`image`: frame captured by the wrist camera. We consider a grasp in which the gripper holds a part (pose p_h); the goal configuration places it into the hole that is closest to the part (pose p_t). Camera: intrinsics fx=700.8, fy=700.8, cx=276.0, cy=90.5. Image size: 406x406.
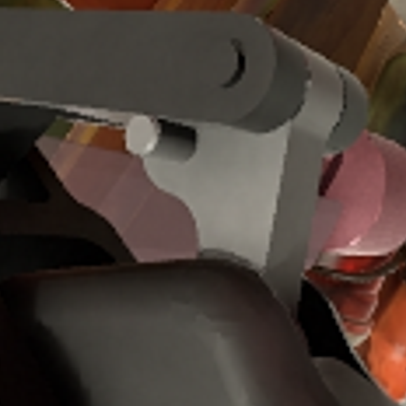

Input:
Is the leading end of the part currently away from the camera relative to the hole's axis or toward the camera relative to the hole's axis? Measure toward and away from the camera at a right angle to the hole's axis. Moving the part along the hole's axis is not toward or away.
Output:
toward
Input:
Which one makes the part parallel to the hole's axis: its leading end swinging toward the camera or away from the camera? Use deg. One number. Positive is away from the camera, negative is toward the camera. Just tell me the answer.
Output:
-1
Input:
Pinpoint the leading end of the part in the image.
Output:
(326, 237)
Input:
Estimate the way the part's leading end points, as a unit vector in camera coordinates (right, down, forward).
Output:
[0.54, 0.23, 0.81]
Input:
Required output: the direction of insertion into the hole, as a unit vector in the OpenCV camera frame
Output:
[0.54, 0.23, 0.81]
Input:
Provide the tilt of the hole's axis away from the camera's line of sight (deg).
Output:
30°
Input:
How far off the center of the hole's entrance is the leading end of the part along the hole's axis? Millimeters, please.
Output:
Can't tell exactly at this size: probably 0 to 27 mm. A closer look would help.
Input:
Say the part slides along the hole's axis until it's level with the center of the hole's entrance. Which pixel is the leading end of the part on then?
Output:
(327, 237)
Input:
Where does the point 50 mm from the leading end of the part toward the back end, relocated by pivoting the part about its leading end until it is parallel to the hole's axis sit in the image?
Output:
(263, 229)
